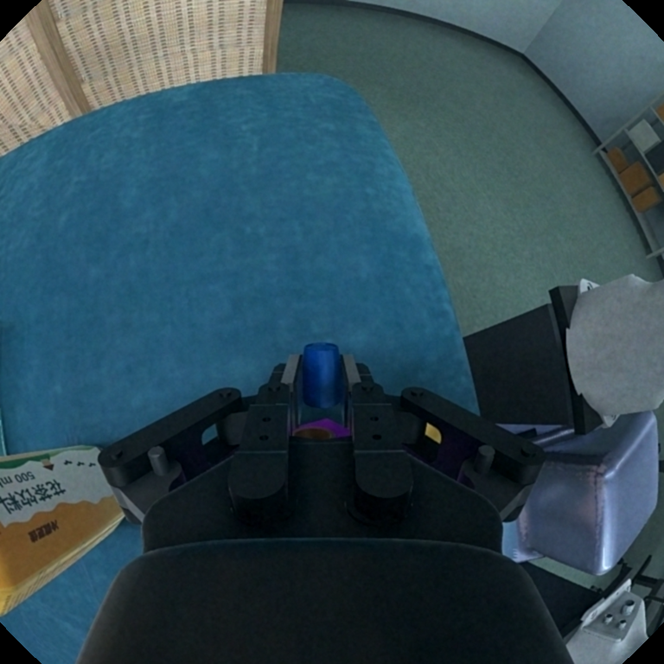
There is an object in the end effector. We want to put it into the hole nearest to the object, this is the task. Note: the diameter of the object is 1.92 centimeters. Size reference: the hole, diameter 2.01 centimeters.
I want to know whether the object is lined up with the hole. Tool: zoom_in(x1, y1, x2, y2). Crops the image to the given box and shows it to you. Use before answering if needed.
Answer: zoom_in(240, 280, 410, 450)
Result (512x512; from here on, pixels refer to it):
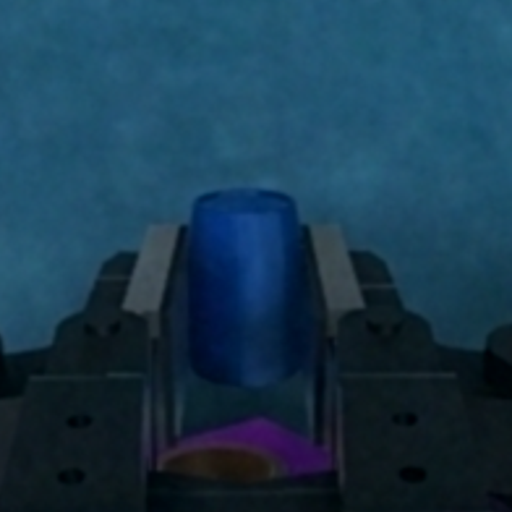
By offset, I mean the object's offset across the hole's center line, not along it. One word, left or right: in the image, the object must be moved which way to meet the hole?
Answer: left
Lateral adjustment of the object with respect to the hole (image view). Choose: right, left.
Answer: Left
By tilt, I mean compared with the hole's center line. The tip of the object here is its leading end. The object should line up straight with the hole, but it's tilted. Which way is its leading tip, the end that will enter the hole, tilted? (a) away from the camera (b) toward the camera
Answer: a
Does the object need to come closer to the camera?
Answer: Yes.
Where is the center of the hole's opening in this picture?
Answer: (215, 471)
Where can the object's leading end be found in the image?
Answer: (246, 364)
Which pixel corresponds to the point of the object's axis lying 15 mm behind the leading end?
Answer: (244, 281)
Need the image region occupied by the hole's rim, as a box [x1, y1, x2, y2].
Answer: [157, 448, 273, 497]
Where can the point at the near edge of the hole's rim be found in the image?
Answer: (215, 497)
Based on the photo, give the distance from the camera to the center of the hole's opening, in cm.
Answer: 16.2 cm
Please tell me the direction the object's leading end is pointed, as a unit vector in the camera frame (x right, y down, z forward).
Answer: [0.00, 0.98, 0.20]
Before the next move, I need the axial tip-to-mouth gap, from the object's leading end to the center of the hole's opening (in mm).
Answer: 18.8
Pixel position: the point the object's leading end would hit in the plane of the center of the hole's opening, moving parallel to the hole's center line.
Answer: (249, 463)
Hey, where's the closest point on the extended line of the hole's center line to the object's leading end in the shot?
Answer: (211, 370)
